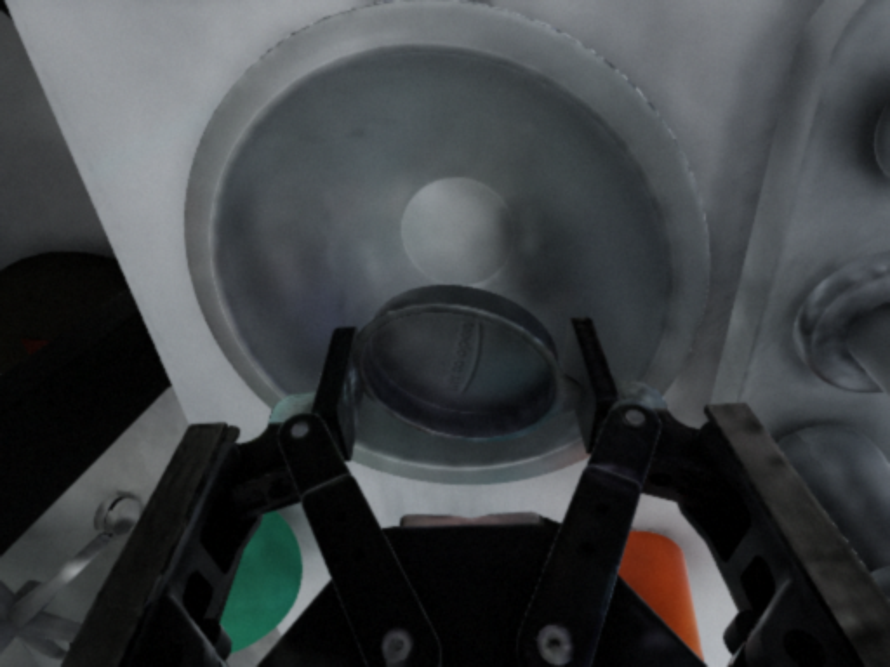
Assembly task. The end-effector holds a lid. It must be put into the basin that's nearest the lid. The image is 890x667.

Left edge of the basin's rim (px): [212, 240]
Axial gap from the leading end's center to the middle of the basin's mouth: 9 mm
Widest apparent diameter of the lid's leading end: 192 px
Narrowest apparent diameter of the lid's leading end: 124 px

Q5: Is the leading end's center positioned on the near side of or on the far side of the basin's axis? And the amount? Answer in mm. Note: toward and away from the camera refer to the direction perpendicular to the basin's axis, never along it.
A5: 9 mm to the far side

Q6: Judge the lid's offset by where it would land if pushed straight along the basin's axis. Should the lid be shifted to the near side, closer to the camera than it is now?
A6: Yes
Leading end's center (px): [460, 357]
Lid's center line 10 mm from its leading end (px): [455, 381]
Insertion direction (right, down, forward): [0.16, -0.52, 0.84]
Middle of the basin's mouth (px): [429, 306]
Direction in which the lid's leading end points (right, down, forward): [0.19, -0.72, 0.67]

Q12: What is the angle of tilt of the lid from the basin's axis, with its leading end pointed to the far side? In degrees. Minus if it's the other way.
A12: -15

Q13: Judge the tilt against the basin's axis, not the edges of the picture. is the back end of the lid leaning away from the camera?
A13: yes
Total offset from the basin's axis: 17 mm
